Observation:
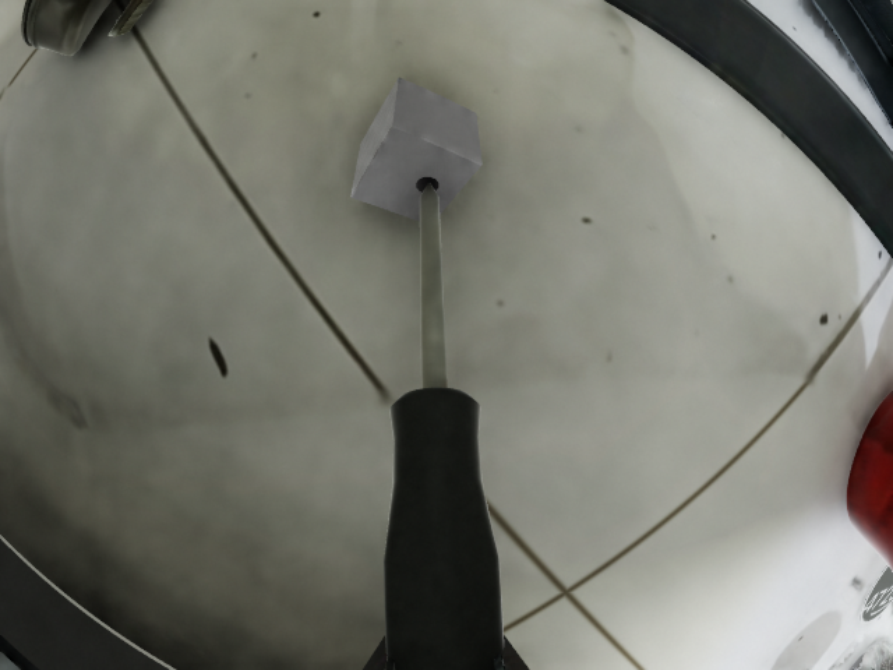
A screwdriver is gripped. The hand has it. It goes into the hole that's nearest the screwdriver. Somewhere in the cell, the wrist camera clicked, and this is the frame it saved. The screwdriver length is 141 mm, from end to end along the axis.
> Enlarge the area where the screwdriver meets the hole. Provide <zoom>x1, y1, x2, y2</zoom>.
<zoom>370, 100, 510, 240</zoom>
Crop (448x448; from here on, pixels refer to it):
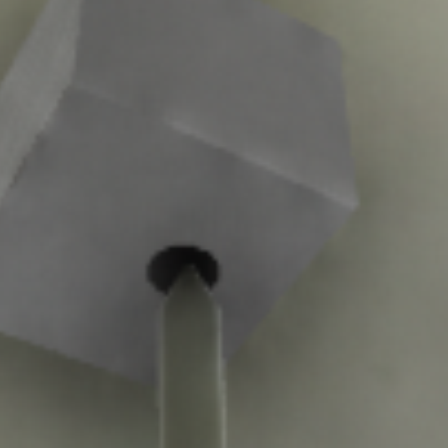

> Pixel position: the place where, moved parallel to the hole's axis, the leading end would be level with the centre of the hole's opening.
[189, 255]

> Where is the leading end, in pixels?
[188, 269]

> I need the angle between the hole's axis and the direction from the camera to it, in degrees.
42.1

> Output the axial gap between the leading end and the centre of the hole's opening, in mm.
1.8

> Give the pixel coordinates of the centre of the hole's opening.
[183, 272]

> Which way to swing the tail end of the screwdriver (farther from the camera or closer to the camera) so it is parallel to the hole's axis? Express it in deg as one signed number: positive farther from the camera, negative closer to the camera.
2.2

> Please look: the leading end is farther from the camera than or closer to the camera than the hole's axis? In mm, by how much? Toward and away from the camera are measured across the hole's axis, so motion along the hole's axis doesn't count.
1.9 mm closer

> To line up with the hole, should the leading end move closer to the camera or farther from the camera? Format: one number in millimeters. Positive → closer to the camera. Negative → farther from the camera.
-1.9

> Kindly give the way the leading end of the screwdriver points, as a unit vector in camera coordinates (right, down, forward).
[-0.04, -0.86, 0.51]

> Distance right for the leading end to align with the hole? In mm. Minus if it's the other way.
-0.5

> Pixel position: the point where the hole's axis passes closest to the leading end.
[183, 285]
